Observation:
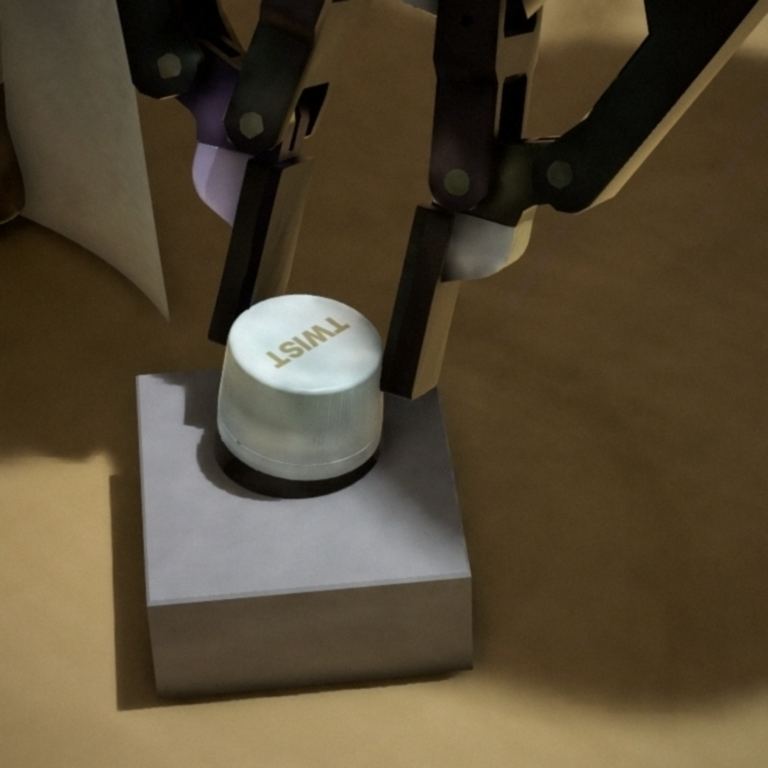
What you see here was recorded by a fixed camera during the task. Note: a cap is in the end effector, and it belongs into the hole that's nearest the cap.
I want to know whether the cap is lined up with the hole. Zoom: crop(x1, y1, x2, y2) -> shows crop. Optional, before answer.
crop(140, 290, 470, 620)
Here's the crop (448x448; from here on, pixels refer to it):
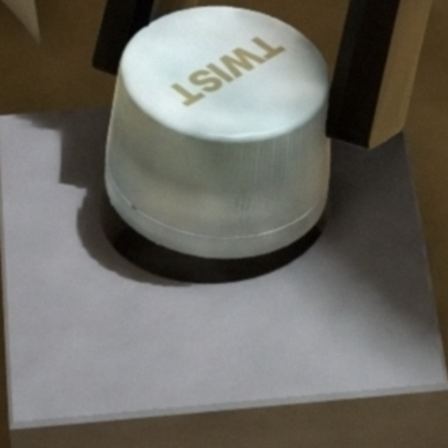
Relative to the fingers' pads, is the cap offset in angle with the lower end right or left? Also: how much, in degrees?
Left, 1.6°
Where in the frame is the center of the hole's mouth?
(214, 206)
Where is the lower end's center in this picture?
(216, 182)
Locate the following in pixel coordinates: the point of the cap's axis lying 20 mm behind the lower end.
(226, 78)
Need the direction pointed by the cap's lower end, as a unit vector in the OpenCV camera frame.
[-0.09, 0.74, 0.66]
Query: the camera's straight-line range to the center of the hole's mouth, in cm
56.6 cm
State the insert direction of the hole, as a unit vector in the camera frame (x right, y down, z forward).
[0.03, 0.76, 0.65]
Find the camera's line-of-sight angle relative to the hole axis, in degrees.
48.1°
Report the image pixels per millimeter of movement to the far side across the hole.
4.6
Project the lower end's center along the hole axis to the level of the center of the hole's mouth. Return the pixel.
(217, 203)
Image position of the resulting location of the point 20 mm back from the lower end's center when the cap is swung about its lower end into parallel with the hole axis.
(209, 76)
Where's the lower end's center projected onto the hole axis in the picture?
(213, 185)
